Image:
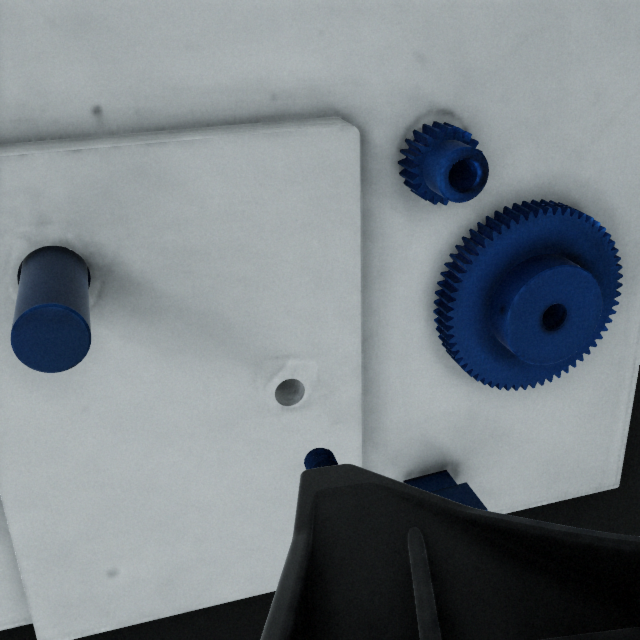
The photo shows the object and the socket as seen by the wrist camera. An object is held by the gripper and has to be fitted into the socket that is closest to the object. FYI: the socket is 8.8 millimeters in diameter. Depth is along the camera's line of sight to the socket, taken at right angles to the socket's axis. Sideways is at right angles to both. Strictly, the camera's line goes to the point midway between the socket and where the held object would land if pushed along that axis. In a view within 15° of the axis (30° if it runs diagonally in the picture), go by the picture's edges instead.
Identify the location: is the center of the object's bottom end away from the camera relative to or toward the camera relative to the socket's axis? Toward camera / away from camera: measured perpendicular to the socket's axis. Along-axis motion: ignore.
away
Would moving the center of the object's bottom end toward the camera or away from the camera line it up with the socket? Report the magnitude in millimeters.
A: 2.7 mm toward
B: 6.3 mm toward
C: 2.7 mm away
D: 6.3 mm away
A
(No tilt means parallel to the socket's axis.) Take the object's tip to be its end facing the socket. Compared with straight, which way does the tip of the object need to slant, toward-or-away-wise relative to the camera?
Toward the camera
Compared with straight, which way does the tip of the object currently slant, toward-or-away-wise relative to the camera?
Away from the camera
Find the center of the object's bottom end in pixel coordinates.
(319, 460)
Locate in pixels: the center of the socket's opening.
(290, 392)
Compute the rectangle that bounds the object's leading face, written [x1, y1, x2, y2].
[303, 446, 335, 474]
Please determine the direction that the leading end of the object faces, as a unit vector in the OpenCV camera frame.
[-0.20, -0.29, 0.94]
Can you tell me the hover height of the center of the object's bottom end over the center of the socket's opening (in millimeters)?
31.2
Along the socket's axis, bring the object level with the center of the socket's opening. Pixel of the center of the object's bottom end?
(289, 401)
